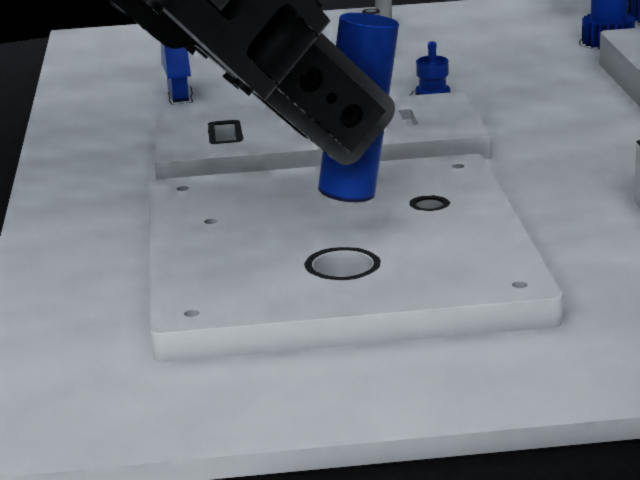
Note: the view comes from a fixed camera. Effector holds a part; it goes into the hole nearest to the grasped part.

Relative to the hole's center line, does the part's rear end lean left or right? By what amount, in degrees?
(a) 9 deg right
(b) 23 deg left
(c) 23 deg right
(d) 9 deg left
a
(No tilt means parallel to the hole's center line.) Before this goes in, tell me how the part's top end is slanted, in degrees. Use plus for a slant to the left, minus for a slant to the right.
-9°
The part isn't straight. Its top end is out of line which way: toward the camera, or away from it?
away
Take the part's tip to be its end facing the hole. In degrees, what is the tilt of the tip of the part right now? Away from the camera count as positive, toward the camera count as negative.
-4°
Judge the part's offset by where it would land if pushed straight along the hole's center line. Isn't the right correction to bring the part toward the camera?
Yes
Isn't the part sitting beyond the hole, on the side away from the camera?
Yes
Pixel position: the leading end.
[346, 193]
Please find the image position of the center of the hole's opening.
[342, 263]
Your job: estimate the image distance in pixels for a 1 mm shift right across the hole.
3.5
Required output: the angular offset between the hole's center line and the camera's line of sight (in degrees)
65
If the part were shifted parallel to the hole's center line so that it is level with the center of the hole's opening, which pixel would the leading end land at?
[349, 261]
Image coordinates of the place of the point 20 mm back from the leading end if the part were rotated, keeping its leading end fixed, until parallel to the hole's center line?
[343, 125]
